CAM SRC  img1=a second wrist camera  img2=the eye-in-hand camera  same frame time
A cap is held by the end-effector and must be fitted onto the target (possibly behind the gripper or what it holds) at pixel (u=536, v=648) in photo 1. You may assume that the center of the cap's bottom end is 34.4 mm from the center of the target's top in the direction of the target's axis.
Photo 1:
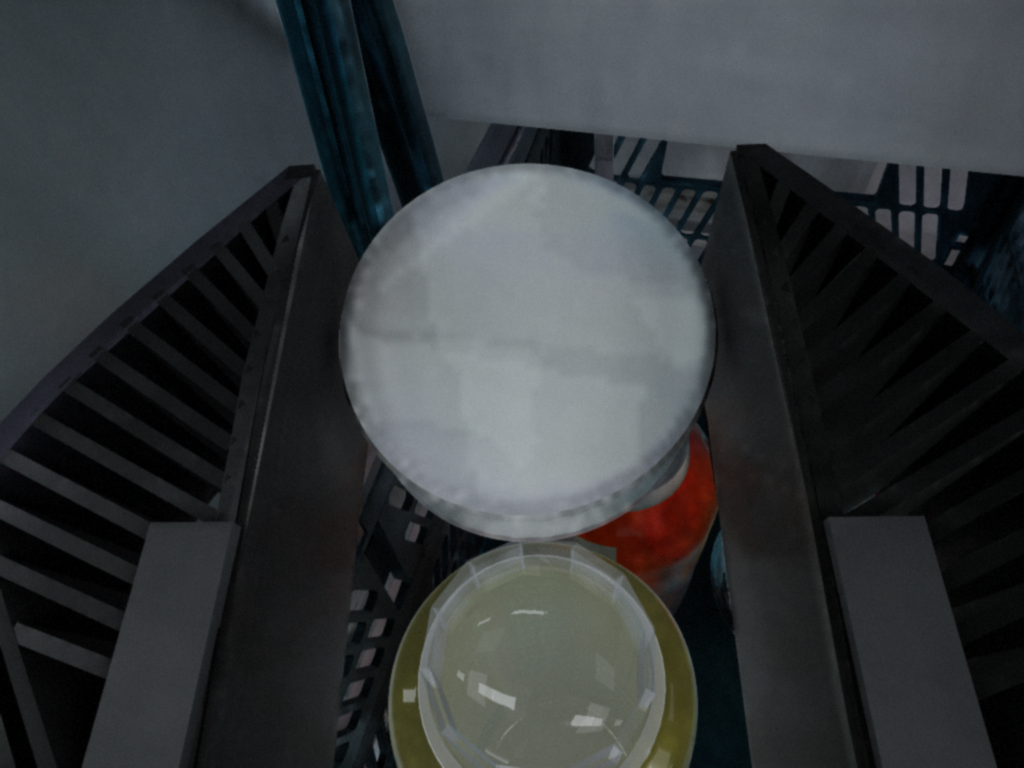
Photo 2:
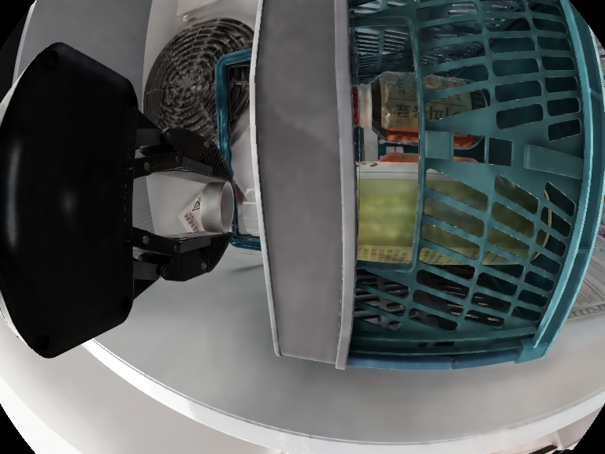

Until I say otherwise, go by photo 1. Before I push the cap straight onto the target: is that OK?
Not yet. Swing the cap's tail end 16 degrees farther from the camera, pivoting on its leading end. Move the cap 2.6 mm left and 22.7 mm closer to the camera. Then slide it straight on.
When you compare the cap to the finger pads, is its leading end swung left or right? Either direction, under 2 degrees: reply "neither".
neither
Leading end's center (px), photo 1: (531, 377)
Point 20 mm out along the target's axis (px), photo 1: (530, 602)
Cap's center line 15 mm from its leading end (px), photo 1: (526, 324)
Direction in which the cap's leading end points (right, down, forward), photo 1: [0.06, 0.35, 0.94]
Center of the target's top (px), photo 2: (255, 208)
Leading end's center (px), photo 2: (227, 207)
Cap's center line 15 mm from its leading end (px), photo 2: (209, 207)
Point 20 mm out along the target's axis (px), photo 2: (227, 208)
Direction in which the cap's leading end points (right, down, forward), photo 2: [1.00, 0.04, 0.04]
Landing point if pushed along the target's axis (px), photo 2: (268, 208)
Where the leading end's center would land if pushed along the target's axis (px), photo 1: (540, 503)
